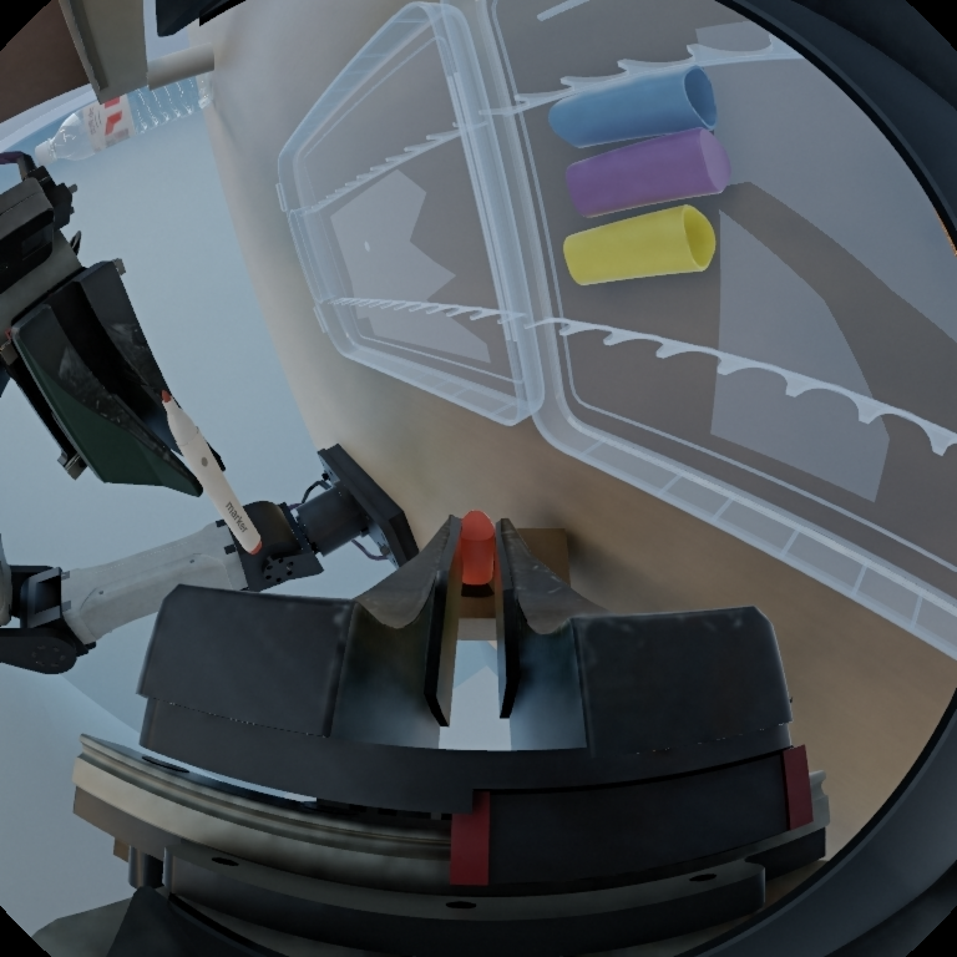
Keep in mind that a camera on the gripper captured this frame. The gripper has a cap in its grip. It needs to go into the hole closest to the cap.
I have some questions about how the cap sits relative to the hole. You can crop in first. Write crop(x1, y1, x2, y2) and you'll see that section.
crop(410, 500, 540, 630)
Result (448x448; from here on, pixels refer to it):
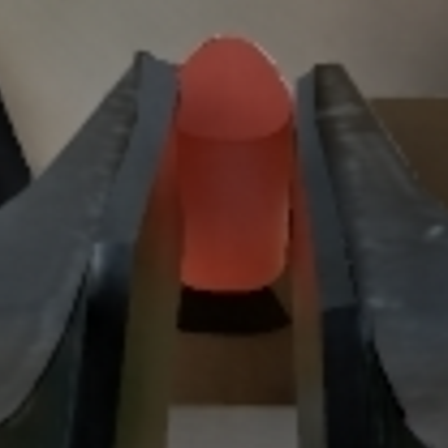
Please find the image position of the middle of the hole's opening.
[227, 269]
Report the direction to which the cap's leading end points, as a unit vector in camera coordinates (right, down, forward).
[-0.01, 0.62, 0.79]
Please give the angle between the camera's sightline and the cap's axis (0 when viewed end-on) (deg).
26
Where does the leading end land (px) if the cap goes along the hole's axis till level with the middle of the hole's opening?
[226, 252]
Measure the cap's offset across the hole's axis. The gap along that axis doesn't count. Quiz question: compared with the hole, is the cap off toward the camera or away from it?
Away from it
